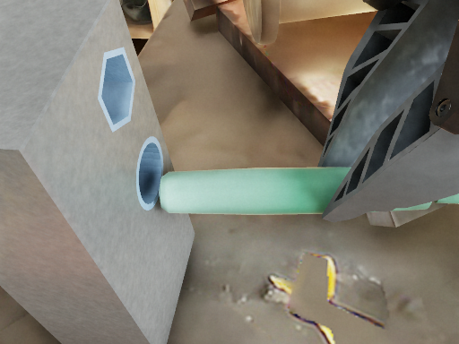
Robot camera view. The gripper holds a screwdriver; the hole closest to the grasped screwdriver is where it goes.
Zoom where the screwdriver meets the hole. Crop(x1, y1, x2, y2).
crop(100, 90, 330, 320)
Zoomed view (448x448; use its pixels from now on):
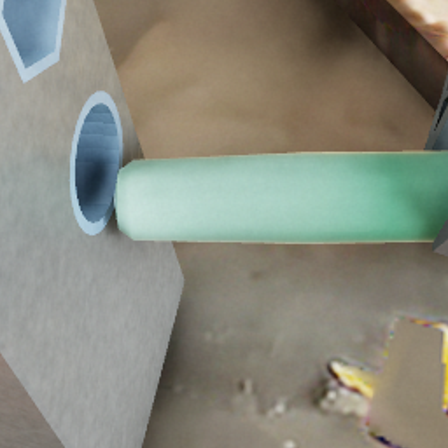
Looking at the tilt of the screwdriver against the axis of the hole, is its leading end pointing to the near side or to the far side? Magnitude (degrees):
near side, 14.0°
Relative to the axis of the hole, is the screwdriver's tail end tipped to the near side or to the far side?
far side
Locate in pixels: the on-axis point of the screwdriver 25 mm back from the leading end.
(257, 199)
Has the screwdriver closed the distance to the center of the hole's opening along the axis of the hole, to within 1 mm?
yes
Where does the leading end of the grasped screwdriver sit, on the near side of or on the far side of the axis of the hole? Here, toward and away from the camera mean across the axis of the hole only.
far side
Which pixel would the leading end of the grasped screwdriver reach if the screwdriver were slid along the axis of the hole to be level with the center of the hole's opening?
(108, 199)
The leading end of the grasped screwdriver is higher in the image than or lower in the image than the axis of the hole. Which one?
lower
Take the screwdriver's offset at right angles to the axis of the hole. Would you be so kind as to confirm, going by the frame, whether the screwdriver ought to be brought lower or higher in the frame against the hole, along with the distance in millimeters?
Higher, 6.1 mm
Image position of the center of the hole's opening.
(98, 163)
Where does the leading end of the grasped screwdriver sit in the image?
(113, 200)
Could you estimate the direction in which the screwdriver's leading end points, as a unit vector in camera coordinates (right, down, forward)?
[-1.00, 0.00, -0.04]
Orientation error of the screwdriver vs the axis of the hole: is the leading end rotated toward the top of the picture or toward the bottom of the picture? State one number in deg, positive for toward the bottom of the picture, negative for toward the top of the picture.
4.2
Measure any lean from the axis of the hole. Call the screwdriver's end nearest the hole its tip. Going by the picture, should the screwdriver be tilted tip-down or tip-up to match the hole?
tip-up
